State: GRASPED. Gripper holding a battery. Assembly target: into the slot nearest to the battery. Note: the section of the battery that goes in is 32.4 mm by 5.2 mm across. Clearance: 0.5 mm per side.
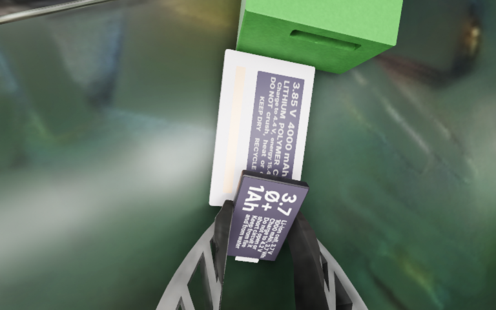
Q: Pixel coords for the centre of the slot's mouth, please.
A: (325, 41)
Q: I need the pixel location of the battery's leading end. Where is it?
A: (276, 178)
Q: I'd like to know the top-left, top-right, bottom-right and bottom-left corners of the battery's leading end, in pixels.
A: (242, 168), (307, 181), (311, 187), (242, 174)
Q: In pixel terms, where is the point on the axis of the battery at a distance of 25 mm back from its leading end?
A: (261, 219)
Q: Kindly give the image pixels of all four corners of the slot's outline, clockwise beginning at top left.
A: (293, 29), (362, 45), (353, 51), (288, 36)
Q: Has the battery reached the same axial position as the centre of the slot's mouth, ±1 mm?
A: No
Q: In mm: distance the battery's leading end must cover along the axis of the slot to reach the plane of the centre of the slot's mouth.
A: 64.4 mm
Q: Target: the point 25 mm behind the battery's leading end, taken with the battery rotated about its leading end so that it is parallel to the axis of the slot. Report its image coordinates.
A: (270, 231)
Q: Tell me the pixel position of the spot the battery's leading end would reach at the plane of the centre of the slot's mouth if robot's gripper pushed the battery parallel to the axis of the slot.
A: (295, 32)
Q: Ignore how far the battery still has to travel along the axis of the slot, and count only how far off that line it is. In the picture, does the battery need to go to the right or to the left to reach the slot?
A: It needs to go to the right.
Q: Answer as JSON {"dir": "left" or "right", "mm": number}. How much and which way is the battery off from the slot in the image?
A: {"dir": "left", "mm": 13.1}
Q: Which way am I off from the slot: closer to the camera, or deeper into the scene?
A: Closer to the camera.
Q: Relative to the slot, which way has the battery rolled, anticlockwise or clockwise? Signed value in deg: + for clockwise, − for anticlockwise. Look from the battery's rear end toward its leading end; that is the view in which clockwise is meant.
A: -1
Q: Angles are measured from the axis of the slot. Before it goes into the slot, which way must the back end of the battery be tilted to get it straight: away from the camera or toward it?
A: The back end must be tilted 18° toward the camera.
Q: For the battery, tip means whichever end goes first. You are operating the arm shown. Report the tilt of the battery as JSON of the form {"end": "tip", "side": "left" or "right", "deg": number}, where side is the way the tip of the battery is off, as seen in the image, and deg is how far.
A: {"end": "tip", "side": "right", "deg": 13}
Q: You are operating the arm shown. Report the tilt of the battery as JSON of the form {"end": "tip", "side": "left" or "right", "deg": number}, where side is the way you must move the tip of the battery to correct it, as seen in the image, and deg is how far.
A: {"end": "tip", "side": "left", "deg": 13}
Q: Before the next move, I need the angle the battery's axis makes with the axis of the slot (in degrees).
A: 22
